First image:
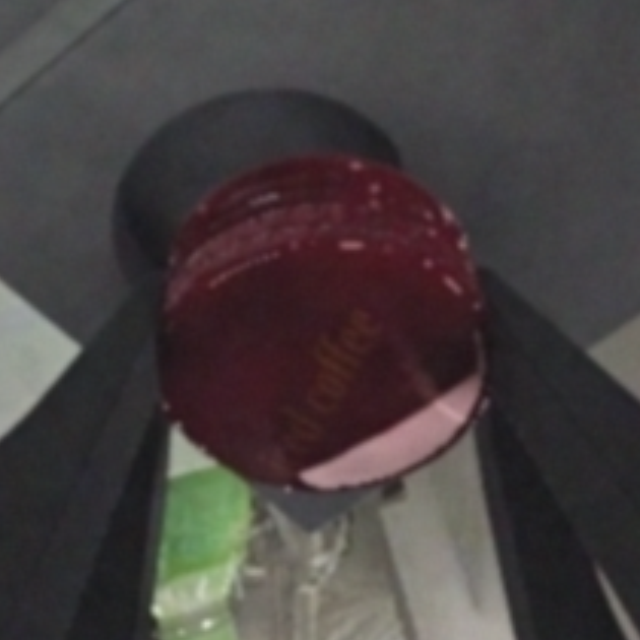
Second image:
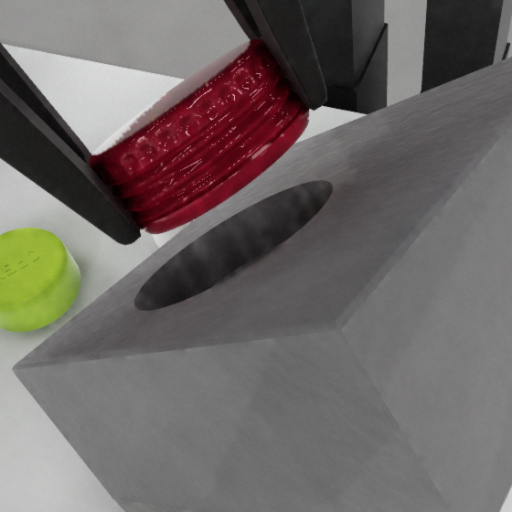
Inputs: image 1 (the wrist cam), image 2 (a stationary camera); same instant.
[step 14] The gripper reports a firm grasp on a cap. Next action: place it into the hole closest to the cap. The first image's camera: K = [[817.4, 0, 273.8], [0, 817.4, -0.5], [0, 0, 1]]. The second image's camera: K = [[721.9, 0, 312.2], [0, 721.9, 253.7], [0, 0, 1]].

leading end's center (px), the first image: [318, 272]
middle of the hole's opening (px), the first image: [266, 226]
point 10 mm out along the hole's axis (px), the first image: [271, 272]
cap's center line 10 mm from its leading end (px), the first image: [321, 331]
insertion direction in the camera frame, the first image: [-0.07, -0.33, 0.94]
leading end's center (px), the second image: [228, 173]
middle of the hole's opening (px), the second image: [232, 241]
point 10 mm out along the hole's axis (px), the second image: [204, 196]
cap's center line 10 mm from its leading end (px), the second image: [195, 129]
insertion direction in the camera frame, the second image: [0.49, 0.82, 0.29]
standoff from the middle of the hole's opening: 11 mm
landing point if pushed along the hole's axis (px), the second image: [259, 224]
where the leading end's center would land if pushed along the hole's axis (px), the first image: [308, 221]
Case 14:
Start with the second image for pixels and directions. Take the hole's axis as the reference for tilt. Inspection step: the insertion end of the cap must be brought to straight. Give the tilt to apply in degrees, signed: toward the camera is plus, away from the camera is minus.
3°
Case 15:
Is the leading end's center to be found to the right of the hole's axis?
yes
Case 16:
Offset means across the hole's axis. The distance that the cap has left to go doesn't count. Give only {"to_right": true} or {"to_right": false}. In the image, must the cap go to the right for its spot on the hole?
{"to_right": false}
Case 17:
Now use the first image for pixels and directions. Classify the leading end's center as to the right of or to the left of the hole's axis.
right
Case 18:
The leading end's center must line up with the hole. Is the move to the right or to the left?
left
